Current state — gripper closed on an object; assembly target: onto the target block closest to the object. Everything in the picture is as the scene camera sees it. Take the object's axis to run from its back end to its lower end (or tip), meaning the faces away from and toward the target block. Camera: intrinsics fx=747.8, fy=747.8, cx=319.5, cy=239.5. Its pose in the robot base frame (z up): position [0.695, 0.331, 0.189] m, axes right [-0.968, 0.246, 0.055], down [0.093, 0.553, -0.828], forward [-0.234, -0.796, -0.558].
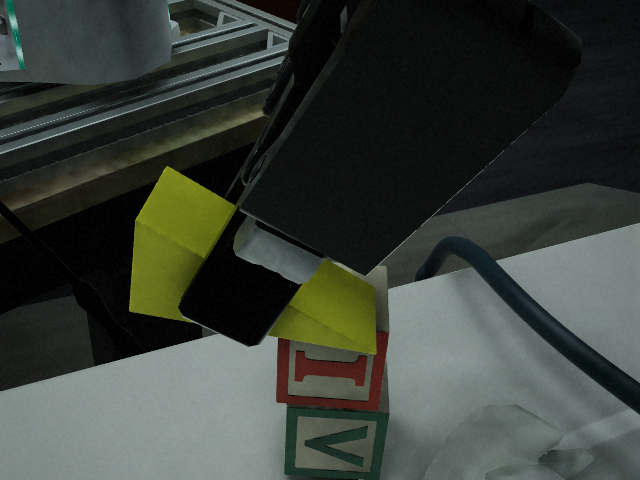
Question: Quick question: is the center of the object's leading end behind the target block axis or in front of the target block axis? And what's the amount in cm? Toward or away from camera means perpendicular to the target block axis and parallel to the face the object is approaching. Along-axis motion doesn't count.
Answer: in front, 1.32 cm
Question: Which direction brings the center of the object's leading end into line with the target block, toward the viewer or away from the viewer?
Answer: away
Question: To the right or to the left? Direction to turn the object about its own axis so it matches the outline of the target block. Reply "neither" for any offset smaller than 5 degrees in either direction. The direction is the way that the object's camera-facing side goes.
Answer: neither
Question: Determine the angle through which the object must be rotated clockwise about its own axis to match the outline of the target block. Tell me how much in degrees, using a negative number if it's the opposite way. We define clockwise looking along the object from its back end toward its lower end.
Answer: -1
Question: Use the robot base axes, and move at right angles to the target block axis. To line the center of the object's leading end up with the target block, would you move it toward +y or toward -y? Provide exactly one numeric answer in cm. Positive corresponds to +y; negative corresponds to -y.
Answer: -0.77
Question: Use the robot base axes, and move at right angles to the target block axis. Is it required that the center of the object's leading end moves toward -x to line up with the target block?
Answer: yes
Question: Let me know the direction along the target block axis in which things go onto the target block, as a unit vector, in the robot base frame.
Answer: [0.00, 0.00, -1.00]
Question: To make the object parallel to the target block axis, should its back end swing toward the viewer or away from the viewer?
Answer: toward
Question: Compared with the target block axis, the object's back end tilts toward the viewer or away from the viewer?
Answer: away
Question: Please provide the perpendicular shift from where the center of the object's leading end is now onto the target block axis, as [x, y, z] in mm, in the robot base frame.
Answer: [-22.8, -7.7, 0.0]
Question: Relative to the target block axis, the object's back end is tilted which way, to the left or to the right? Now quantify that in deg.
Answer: right, 6 degrees
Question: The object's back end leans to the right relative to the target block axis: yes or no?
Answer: yes
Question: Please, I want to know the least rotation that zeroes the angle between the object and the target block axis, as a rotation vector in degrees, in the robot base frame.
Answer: [-2, 7, 0]
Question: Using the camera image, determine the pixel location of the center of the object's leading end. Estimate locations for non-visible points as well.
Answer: (260, 299)
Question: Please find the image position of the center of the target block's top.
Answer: (335, 292)
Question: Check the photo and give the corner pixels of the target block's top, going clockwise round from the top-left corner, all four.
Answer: (287, 257), (387, 264), (390, 333), (277, 324)
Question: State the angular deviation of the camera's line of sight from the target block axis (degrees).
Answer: 52 degrees
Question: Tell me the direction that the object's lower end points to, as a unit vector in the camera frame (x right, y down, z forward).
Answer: [-0.17, 0.85, 0.50]
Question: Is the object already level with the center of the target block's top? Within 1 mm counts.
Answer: no
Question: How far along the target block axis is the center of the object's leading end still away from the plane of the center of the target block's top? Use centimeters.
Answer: 0.69 cm
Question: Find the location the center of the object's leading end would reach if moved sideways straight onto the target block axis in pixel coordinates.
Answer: (337, 272)
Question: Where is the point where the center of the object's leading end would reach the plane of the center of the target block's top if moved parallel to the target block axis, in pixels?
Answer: (260, 319)
